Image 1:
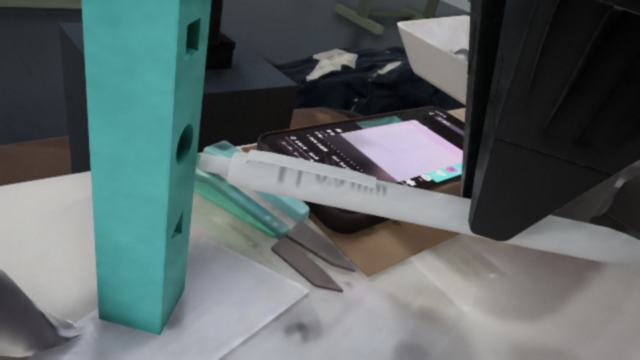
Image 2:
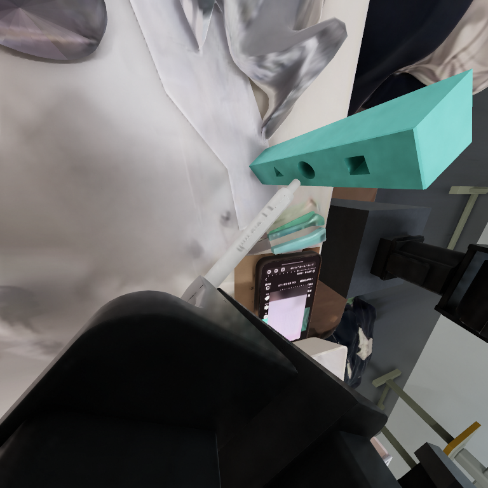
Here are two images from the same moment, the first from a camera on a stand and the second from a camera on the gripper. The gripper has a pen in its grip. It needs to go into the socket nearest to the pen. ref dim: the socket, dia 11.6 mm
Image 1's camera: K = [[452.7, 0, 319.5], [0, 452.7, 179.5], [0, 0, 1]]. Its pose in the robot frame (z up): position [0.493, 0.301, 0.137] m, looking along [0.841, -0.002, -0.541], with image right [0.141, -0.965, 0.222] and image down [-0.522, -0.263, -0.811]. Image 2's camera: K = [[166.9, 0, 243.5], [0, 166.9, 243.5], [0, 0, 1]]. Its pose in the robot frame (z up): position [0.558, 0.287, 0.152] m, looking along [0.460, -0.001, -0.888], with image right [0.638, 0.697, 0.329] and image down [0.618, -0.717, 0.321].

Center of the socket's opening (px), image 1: (185, 144)
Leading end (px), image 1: (200, 161)
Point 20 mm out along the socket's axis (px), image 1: (256, 164)
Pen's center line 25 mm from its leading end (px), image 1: (285, 179)
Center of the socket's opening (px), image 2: (306, 170)
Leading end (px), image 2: (297, 181)
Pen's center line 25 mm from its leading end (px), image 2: (269, 213)
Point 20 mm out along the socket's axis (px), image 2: (280, 197)
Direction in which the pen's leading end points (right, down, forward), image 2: [0.65, -0.76, 0.01]
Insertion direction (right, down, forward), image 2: [0.70, -0.72, 0.00]
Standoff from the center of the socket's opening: 3.4 mm
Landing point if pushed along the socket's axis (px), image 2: (301, 177)
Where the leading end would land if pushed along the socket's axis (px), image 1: (189, 158)

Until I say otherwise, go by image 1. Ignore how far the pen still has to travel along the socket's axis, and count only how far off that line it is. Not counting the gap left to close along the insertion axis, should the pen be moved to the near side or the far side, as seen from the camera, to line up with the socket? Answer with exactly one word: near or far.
near

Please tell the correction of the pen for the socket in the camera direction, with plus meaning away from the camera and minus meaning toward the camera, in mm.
-7.4 mm

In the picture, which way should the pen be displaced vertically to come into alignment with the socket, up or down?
Up

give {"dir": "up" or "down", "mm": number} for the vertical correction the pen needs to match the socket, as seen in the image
{"dir": "up", "mm": 3.4}

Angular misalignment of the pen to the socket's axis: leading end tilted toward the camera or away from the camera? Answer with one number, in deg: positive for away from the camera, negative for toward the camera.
-1

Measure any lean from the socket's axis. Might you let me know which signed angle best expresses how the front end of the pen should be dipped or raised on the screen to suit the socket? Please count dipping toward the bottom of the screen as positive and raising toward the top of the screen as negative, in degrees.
-3°

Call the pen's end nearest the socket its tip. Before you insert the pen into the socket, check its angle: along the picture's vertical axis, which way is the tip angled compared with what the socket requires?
Down
